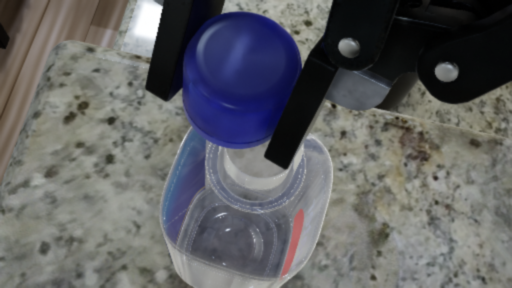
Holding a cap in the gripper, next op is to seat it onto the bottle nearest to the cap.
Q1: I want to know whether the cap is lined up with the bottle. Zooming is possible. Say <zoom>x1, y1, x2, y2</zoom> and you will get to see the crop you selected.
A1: <zoom>130, 30, 340, 240</zoom>
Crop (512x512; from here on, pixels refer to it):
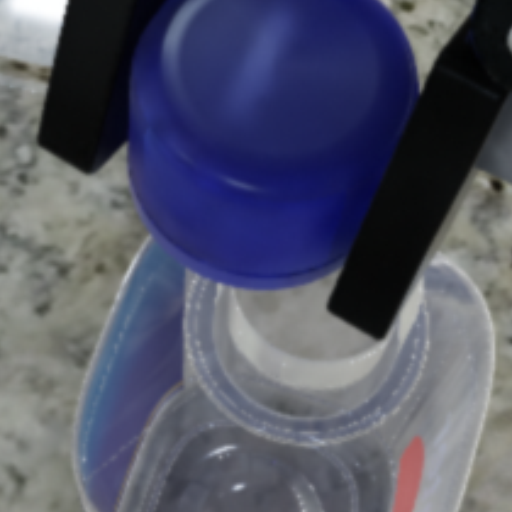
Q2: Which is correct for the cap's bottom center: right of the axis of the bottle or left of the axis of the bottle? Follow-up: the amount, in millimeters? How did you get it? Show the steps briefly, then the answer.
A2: Bottom at (259, 170), bottle at (321, 275)
Gap along the axis ≈ 10.0 mm
Pushed straight on, it lands at (255, 203)
Its miss has a component of 78.7 px left
Scale that way ≈ 8.15 px/mm
Offset = 78.7 / 8.15 = 9.7 mm
Final answer: 9.7 mm left
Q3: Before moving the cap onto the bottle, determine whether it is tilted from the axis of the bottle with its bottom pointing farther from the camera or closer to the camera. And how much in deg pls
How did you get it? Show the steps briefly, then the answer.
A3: Bottom at (259, 170)
20 mm back along its center line: (276, 82)
If it were straight, that would be at (270, 89)
The difference has a component of 7.9 px farther from the camera
At about 8.6 px/mm, that's 7.9 / 8.6 = 0.9 mm
Its rear end leans asin(0.9 / 20) = 3° that way, so its bottom points closer to the camera
Final answer: 3° closer
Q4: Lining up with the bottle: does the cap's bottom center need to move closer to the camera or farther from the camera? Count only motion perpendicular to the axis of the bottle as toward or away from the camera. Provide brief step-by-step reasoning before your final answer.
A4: Bottom at (259, 170), bottle at (321, 275)
Gap along the axis ≈ 10.0 mm
Pushed straight on, it lands at (255, 203)
Its miss has a component of 57.6 px farther from the camera
Scale that way ≈ 7.55 px/mm
Offset = 57.6 / 7.55 = 7.6 mm
Final answer: Closer
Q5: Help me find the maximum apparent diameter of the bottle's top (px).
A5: 207
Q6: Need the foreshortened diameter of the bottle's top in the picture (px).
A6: 192
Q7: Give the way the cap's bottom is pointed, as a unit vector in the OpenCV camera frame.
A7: [-0.12, 0.38, 0.92]
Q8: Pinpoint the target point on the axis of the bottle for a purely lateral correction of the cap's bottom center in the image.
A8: (329, 245)
